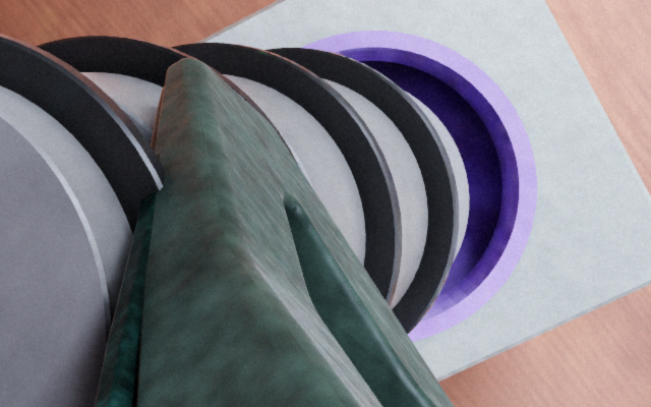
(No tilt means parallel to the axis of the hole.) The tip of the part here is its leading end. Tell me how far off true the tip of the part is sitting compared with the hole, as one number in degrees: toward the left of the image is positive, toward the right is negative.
-15°
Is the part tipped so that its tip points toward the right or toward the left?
Its tip points toward the right.
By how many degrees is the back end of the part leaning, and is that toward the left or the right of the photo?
15°, toward the left.
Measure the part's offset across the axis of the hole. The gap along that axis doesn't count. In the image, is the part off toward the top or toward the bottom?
Bottom
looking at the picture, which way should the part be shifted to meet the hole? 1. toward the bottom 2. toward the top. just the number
2
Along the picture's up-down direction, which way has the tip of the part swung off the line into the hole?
Upward
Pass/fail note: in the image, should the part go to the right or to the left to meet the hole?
To the right
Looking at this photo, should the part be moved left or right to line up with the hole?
It should be moved right.
